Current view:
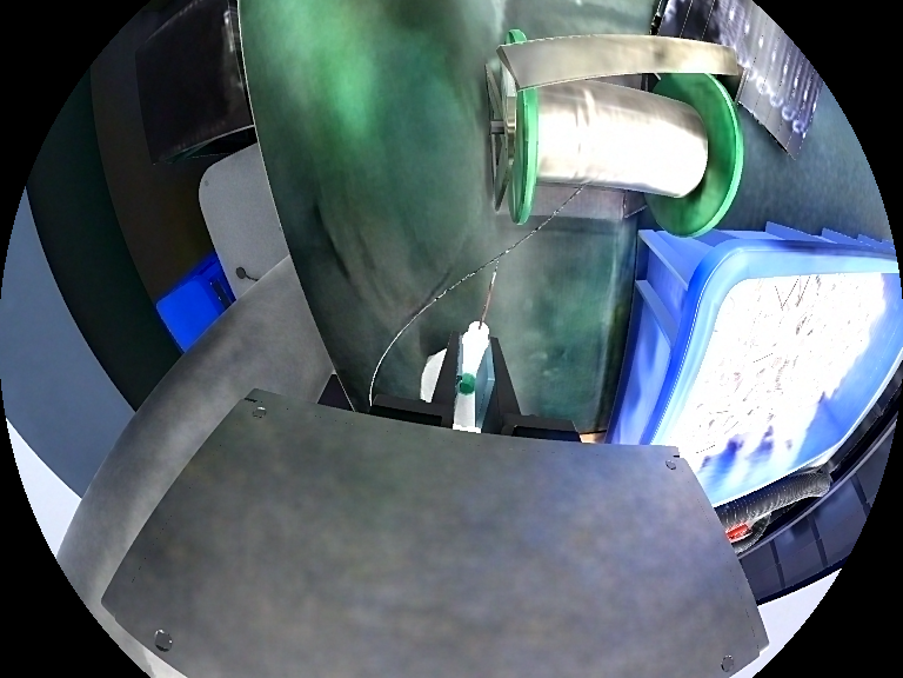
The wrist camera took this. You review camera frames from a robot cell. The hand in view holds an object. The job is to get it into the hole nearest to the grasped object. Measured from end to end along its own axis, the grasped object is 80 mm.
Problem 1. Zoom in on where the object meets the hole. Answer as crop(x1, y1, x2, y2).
crop(400, 310, 520, 430)
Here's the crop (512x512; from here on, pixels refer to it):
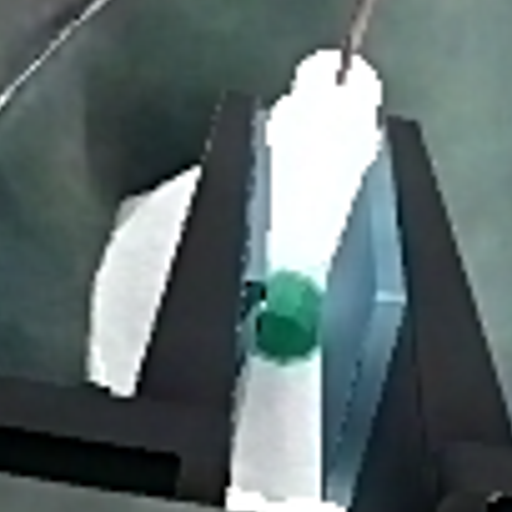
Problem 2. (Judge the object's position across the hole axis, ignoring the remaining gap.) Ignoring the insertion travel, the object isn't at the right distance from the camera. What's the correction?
Move it farther from the camera.
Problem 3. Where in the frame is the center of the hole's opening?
(284, 316)
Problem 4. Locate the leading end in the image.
(292, 236)
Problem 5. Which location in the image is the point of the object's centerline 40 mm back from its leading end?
(346, 55)
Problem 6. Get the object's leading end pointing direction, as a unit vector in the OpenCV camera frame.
[-0.10, 0.55, 0.83]
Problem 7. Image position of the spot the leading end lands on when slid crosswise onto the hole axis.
(315, 232)
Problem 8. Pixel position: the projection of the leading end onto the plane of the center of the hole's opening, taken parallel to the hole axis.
(264, 320)
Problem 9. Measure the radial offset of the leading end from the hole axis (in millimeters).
3.2 mm
